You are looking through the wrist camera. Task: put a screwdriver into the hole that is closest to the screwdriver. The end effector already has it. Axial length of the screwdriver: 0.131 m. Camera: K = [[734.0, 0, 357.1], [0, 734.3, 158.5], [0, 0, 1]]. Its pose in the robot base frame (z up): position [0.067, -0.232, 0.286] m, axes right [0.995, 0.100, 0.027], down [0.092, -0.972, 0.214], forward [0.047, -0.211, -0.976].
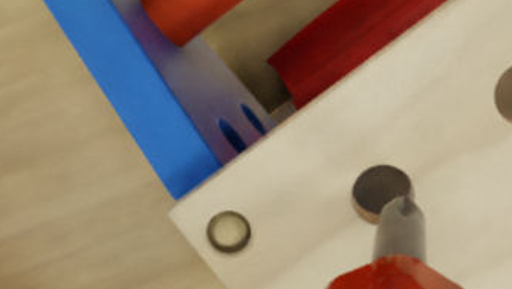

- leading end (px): (402, 204)
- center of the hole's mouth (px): (383, 195)
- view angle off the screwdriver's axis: 21°
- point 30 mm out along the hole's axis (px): (392, 236)
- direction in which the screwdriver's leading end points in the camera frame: [0.08, -0.30, 0.95]
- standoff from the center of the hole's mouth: 0.0089 m
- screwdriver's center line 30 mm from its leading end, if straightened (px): (416, 249)
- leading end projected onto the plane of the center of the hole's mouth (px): (399, 193)
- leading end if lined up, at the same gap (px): (385, 206)
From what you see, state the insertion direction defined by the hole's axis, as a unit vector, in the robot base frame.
[0.00, 0.00, -1.00]
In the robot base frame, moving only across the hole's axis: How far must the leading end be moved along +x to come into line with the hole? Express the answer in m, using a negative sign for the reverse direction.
-0.0037
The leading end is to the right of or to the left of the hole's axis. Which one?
right
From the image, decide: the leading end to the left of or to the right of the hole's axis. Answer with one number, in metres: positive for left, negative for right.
-0.0037
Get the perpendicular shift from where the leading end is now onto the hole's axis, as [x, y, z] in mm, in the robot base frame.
[-3.7, -0.8, 0.0]
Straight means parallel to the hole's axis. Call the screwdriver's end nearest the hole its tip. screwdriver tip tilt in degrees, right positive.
7
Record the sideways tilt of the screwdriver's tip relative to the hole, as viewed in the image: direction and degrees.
Right, 7°
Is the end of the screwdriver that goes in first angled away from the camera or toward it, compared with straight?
toward
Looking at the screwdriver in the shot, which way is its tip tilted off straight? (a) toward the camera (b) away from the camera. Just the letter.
a
